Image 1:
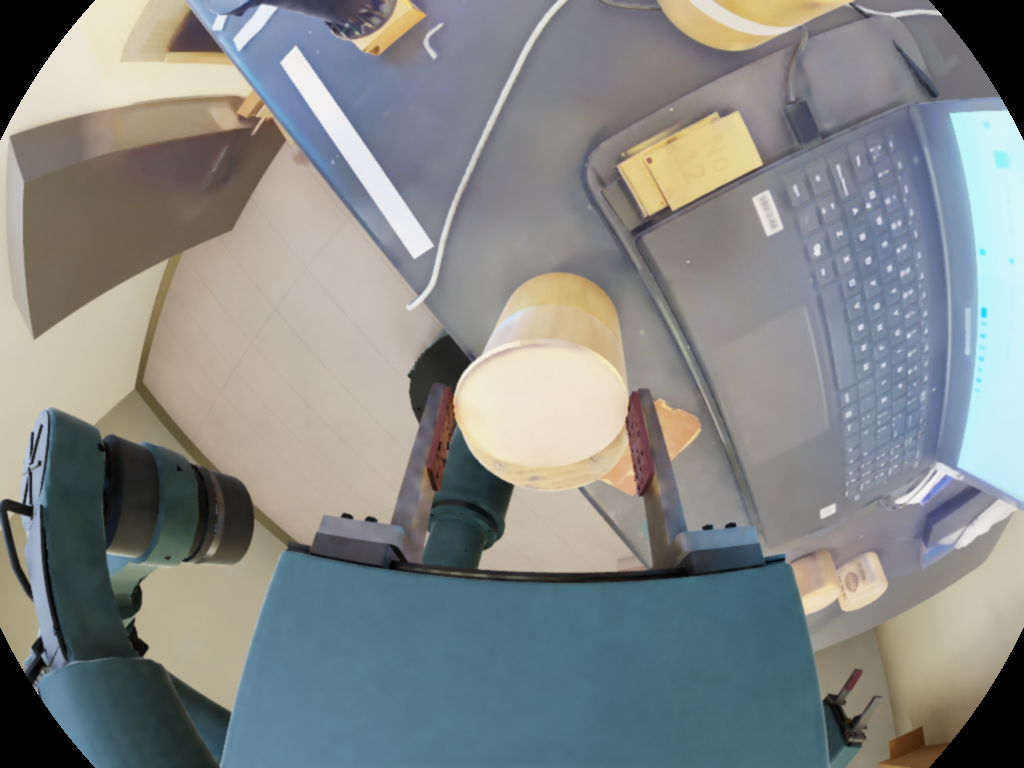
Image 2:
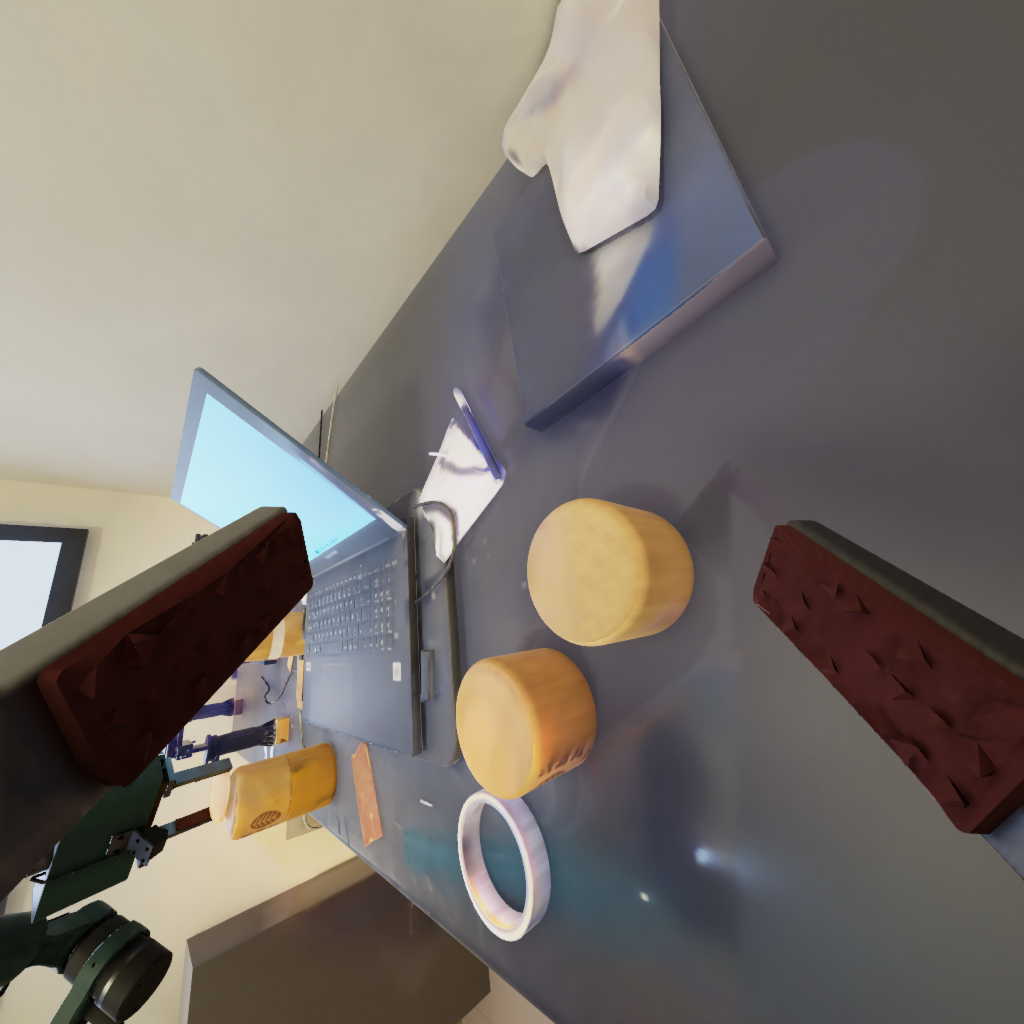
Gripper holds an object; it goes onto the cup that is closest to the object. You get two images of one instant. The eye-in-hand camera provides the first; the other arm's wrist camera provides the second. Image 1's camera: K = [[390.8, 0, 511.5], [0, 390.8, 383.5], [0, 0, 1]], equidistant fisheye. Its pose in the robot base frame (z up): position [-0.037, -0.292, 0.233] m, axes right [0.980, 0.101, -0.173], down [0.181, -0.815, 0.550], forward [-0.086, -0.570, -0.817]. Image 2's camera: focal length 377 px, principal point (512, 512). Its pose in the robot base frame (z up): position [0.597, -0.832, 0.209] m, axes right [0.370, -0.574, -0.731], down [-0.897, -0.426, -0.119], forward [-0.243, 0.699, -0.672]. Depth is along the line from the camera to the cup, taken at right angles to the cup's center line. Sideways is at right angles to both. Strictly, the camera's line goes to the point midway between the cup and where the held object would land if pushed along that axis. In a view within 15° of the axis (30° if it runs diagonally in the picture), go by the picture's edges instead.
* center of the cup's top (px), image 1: (541, 440)
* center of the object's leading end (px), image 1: (540, 410)
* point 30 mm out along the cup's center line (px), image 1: (533, 488)
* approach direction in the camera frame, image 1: [0.17, -0.55, 0.82]
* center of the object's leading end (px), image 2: (220, 791)
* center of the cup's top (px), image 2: (230, 804)
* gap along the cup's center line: 9 mm
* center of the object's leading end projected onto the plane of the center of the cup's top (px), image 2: (228, 789)
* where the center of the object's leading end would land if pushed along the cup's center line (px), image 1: (543, 397)

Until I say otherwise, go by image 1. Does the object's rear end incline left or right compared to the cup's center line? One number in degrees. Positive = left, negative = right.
-7.4

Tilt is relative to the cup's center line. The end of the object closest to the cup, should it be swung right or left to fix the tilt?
It should be swung right.

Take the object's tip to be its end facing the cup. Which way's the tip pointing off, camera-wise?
Toward the camera.

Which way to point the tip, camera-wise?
Away from the camera.

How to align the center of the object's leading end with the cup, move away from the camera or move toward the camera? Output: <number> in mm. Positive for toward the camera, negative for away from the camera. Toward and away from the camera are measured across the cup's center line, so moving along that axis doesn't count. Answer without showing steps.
-25
